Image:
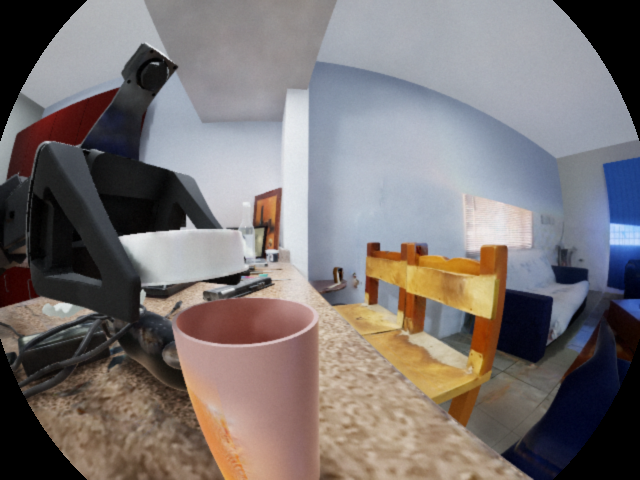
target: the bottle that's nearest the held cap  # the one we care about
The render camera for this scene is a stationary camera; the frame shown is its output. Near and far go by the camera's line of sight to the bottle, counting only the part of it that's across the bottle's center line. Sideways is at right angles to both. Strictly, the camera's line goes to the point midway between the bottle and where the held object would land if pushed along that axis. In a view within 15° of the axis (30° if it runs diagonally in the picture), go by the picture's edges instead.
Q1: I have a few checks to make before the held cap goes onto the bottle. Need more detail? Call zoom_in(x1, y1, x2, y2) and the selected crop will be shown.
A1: zoom_in(40, 140, 380, 480)
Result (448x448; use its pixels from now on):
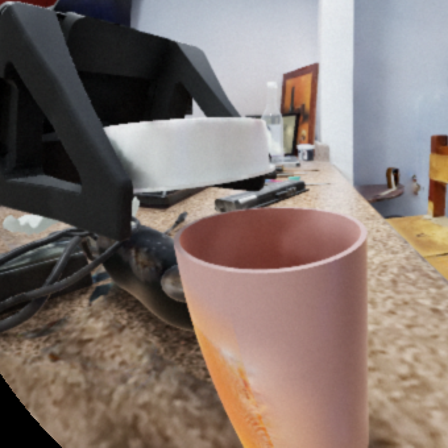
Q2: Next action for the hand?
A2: Tilt the held cap's upper end 4° right and 2° to the near side, pivoting on its bottom. Move the held cap 24 mm right and 19 mm to the near side. Then push it straight on.
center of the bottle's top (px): (269, 230)
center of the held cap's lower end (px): (180, 176)
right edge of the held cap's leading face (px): (273, 167)
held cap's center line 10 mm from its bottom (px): (177, 143)
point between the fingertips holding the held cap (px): (212, 189)
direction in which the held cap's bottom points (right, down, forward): [0.09, 1.00, 0.00]
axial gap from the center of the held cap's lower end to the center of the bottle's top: 12 mm
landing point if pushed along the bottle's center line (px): (184, 216)
